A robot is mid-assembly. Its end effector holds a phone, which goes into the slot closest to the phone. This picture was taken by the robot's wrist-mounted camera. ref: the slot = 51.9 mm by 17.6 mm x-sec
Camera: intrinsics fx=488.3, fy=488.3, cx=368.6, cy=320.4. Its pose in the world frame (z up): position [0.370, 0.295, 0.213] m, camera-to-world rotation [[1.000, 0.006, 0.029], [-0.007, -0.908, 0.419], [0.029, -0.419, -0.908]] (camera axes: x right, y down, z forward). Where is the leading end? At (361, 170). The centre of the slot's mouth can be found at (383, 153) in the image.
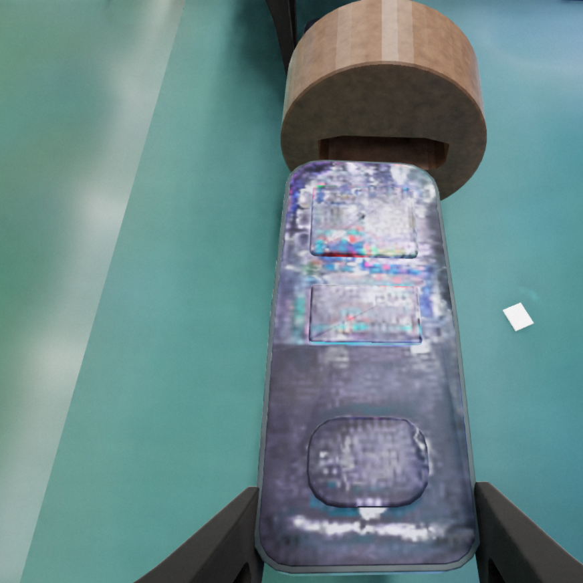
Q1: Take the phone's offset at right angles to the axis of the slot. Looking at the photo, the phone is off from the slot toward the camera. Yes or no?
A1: Yes

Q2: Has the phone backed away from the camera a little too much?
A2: No

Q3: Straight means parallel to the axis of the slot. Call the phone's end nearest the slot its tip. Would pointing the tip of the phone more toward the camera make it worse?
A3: No

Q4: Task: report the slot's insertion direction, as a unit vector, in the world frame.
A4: [0.02, 1.00, 0.00]

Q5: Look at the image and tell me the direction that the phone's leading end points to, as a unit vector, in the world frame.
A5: [-0.01, 0.99, -0.10]

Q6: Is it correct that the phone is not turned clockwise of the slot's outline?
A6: No

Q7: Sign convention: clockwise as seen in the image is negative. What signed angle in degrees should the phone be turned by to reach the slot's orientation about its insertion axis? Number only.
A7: 2.0

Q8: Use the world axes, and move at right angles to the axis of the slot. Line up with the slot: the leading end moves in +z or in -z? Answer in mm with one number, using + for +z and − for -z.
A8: -27.8

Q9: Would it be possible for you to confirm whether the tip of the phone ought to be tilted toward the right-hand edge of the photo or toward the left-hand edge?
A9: It ought to be tilted toward the right-hand edge.

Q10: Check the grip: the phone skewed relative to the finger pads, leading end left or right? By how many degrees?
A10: left, 0.2°

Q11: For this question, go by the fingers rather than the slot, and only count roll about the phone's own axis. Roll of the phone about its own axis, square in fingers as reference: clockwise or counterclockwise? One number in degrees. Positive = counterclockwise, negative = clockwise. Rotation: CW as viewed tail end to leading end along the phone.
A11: -5.2
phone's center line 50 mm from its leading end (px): (363, 300)
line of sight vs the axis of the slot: 46.3°
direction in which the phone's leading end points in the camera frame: [-0.02, -0.86, 0.51]
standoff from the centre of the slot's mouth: 34.2 mm
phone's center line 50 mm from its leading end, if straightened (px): (359, 309)
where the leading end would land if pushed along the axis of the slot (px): (363, 95)
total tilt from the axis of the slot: 6.1°
